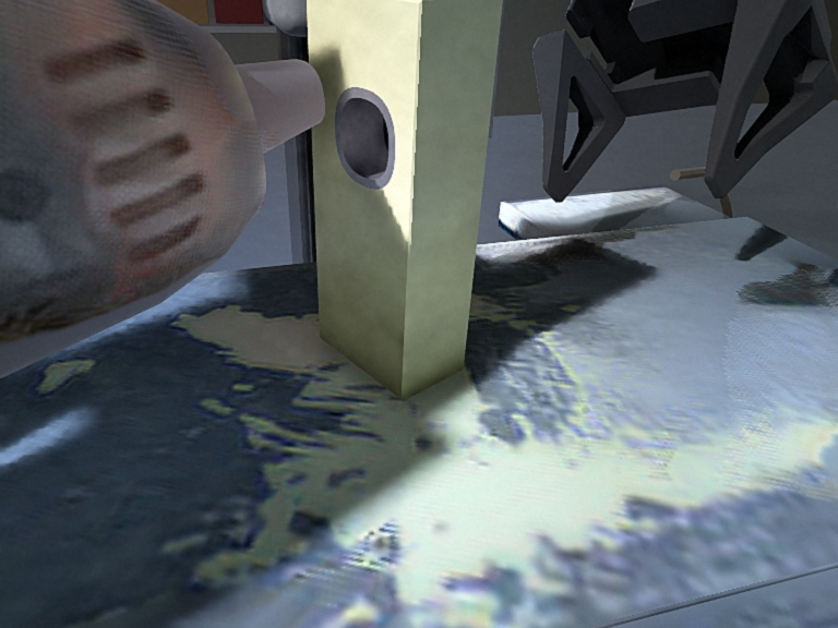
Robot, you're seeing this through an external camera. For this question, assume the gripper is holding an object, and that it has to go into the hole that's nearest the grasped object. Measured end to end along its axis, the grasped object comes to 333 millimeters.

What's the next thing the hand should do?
Swing the object's tail end 8 deg toward the top of the picture and 3 deg to the far side, pivoting on its leading end. Shift the object 13.8 mm toward the bottom of the picture and 7.1 mm to the near side. Then guide it straight in.
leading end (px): (304,92)
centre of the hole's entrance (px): (363,139)
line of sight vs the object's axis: 55 deg
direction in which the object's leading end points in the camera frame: [0.68, -0.45, 0.58]
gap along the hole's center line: 11.0 mm
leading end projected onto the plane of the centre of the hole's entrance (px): (339,88)
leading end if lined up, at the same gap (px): (329,145)
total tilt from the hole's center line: 8 deg
